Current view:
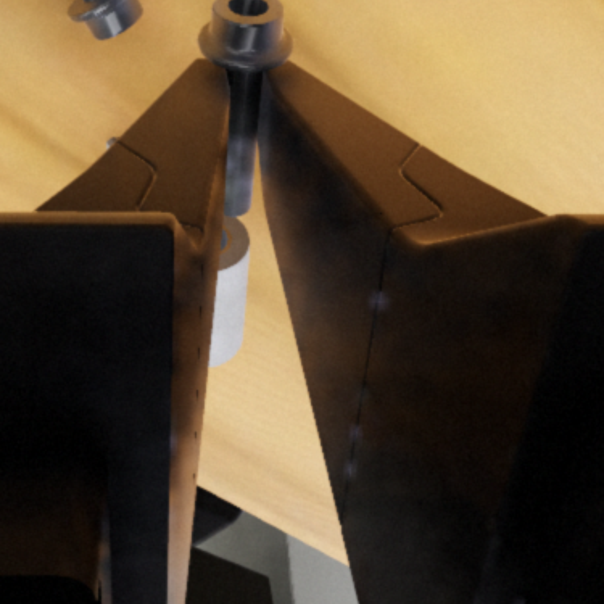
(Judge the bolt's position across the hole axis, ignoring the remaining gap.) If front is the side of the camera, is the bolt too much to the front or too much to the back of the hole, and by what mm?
Too much to the front, 2.1 mm.
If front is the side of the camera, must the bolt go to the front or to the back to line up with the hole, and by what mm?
To the back, 2.1 mm.
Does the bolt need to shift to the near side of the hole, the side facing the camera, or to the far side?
far
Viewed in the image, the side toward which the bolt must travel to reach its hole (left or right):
Left
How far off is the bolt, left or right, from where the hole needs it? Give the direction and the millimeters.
3.9 mm right
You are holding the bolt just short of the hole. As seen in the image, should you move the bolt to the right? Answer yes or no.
No
